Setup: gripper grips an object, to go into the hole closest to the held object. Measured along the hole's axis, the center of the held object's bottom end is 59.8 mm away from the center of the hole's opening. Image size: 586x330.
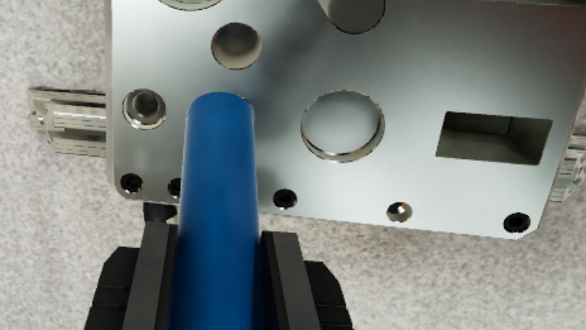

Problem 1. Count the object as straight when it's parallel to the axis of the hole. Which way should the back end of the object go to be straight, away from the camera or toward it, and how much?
Toward the camera, 21 degrees.
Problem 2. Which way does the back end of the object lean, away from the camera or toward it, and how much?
Away from the camera, 21 degrees.
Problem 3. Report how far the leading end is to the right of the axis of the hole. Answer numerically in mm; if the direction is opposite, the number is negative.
-3.3
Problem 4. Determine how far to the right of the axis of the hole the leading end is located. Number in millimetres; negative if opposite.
-3.3
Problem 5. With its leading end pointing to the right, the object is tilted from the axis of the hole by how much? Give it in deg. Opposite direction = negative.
-4
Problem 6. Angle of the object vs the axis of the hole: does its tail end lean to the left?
No
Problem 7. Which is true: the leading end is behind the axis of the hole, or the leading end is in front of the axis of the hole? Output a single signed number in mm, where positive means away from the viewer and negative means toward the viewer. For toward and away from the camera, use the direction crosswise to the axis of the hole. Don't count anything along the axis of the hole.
0.0
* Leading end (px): x=219, y=113
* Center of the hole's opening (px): x=236, y=46
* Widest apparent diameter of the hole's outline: 49 px
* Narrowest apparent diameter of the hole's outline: 45 px
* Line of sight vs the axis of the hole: 18°
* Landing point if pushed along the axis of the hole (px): x=227, y=45
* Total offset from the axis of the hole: 3.3 mm
